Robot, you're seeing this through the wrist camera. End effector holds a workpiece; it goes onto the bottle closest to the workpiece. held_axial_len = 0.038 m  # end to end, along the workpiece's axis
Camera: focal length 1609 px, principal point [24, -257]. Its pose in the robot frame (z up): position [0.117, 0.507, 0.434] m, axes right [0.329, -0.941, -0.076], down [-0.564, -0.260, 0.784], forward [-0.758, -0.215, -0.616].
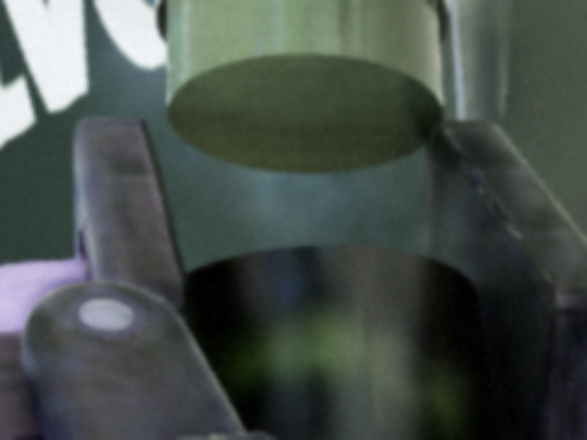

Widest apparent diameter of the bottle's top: 277 px
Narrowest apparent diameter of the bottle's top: 120 px
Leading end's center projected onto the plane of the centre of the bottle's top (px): [302, 116]
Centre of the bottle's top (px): [303, 117]
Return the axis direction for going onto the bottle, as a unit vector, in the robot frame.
[0.00, 0.00, -1.00]
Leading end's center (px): [309, 313]
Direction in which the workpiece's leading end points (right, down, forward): [0.00, -0.76, 0.65]
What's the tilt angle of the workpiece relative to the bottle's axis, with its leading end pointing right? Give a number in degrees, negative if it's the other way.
-4.8
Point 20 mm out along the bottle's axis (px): [310, 318]
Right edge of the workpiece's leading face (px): [478, 303]
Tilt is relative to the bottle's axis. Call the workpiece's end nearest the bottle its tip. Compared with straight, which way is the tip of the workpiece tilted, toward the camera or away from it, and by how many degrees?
Away from the camera, 1.7°
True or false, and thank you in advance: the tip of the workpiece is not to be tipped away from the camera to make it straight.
True
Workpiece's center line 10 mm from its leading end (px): [322, 425]
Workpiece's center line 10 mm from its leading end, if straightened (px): [313, 426]
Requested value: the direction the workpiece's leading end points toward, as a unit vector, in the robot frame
[-0.07, 0.06, -1.00]
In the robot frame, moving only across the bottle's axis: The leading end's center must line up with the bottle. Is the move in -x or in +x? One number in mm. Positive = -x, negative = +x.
0.2
